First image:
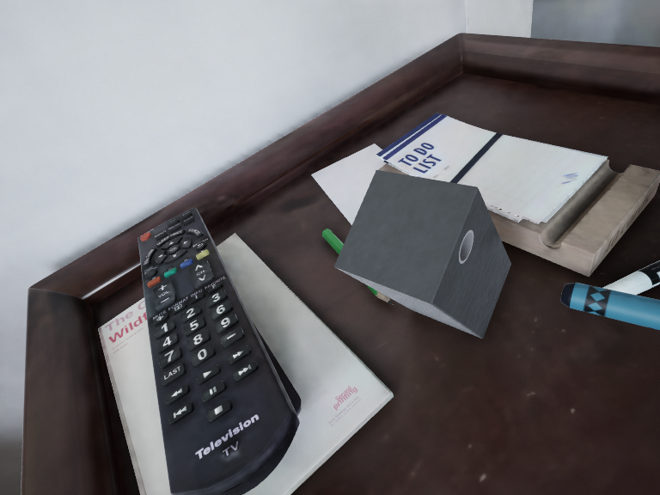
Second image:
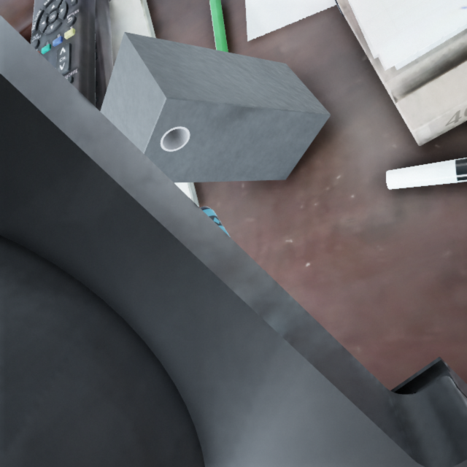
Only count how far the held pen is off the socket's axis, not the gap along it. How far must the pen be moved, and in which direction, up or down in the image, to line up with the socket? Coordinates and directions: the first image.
6.0 mm up
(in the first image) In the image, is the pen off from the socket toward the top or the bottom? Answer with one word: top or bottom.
bottom
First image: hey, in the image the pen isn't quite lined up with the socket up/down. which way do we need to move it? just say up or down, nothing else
up
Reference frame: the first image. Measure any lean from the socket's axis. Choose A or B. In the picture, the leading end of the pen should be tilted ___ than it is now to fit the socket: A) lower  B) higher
B
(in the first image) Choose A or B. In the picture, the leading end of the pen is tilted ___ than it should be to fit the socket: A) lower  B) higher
A
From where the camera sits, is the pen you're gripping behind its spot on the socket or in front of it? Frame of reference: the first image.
In front
